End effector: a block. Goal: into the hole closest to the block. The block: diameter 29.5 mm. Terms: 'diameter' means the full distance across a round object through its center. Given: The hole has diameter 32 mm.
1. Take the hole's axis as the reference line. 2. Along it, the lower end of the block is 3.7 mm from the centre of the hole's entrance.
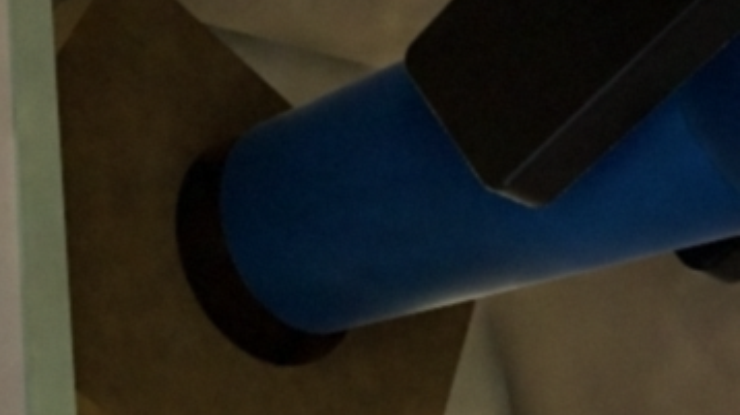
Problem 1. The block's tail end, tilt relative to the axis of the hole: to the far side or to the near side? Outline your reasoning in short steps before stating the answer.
Leading end at (301, 224)
50 mm back along its center line: (651, 105)
If it were straight, that would be at (632, 82)
The difference has a component of 7.4 px to the far side
At about 4.93 px/mm, that's 7.4 / 4.93 = 1.5 mm
Its tail end leans asin(1.5 / 50) = 2° that way, so its leading end points to the near side
Answer: far side
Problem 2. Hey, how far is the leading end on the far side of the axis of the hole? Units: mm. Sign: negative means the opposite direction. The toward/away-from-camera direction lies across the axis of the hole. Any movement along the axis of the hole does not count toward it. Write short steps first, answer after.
Leading end at (301, 224), hole at (271, 248)
Gap along the axis ≈ 3.7 mm
Pushed straight in, it lands at (283, 232)
Its miss has a component of 17.2 px to the far side
Scale that way ≈ 5.2 px/mm
Offset = 17.2 / 5.2 = 3.3 mm
Answer: 3.3
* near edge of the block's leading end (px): (230, 255)
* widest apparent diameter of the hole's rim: 240 px
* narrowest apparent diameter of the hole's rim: 169 px
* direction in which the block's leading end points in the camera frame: [-0.58, 0.29, 0.76]
